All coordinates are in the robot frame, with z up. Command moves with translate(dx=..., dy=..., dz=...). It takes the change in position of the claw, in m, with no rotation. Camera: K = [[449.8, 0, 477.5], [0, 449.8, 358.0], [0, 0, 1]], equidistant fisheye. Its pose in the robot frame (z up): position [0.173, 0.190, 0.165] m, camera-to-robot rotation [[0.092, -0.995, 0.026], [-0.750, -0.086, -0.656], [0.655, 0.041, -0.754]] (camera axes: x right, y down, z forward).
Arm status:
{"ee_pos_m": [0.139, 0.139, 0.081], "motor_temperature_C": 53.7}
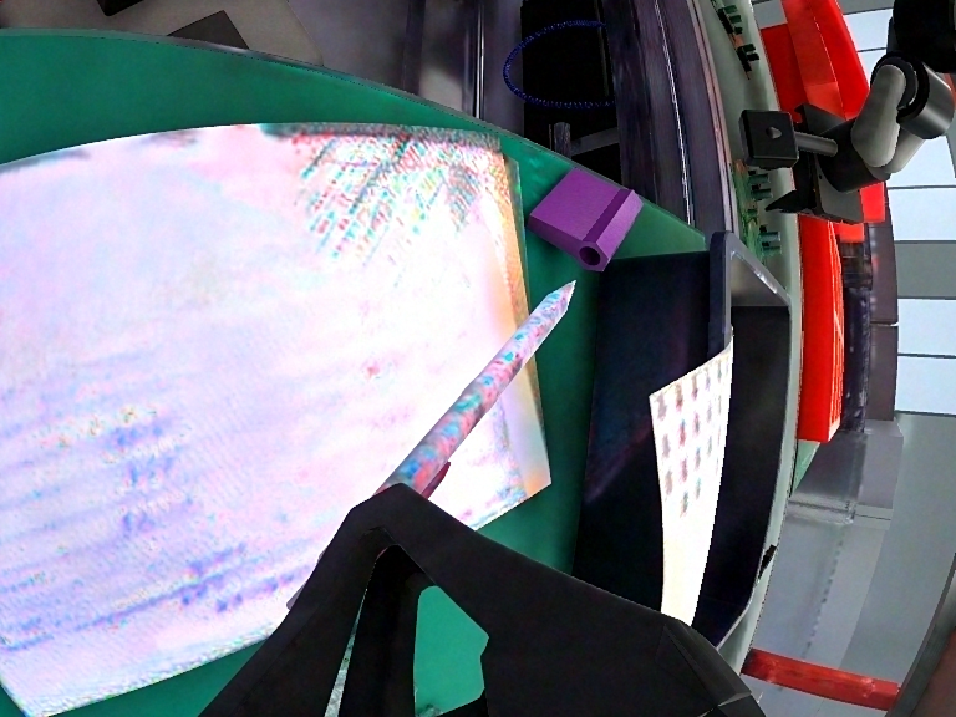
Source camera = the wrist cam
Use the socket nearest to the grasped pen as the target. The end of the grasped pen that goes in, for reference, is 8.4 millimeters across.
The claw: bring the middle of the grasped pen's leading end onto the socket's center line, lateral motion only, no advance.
translate(dx=-0.002, dy=-0.003, dz=-0.006)
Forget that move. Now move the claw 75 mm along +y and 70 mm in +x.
translate(dx=0.070, dy=0.075, dz=0.000)
